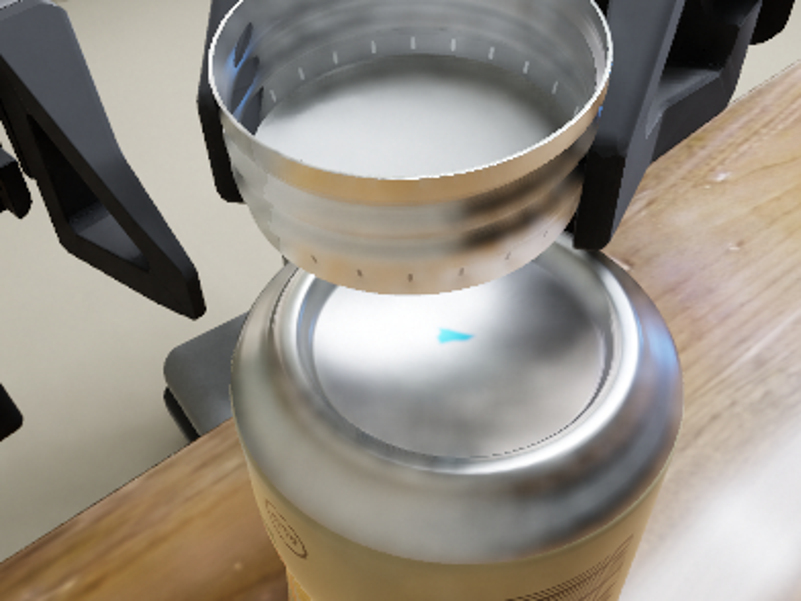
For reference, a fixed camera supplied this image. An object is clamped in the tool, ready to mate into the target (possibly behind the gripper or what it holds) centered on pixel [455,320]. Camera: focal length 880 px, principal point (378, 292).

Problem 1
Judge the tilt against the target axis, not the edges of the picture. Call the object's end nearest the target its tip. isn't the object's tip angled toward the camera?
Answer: no

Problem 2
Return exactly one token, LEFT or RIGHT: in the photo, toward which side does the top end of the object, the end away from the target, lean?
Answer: LEFT

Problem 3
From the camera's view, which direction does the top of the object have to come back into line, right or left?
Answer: Right

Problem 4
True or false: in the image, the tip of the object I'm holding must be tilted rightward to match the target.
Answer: False

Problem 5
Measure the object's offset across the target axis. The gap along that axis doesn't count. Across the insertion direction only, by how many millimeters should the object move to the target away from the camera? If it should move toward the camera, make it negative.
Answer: +6.1 mm

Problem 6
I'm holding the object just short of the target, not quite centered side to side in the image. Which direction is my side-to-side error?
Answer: Leftward.

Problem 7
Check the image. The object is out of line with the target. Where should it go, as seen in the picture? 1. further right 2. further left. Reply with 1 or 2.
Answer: 1

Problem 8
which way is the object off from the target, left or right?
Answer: left
